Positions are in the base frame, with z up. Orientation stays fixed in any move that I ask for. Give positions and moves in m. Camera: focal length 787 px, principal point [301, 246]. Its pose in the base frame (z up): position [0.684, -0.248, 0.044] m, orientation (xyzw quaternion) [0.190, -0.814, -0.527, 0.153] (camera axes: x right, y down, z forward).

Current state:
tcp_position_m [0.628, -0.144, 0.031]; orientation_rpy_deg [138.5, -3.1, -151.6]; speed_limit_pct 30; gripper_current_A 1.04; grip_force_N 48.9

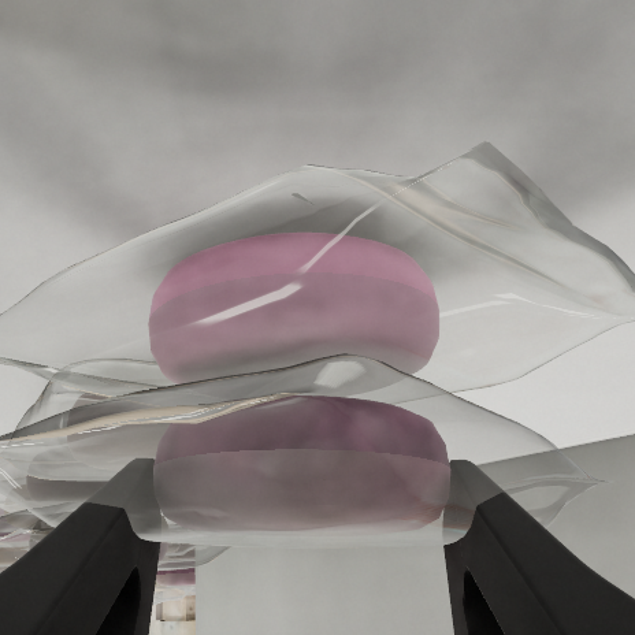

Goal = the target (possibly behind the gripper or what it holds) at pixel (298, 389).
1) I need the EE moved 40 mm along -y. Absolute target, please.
[0.628, -0.184, 0.031]
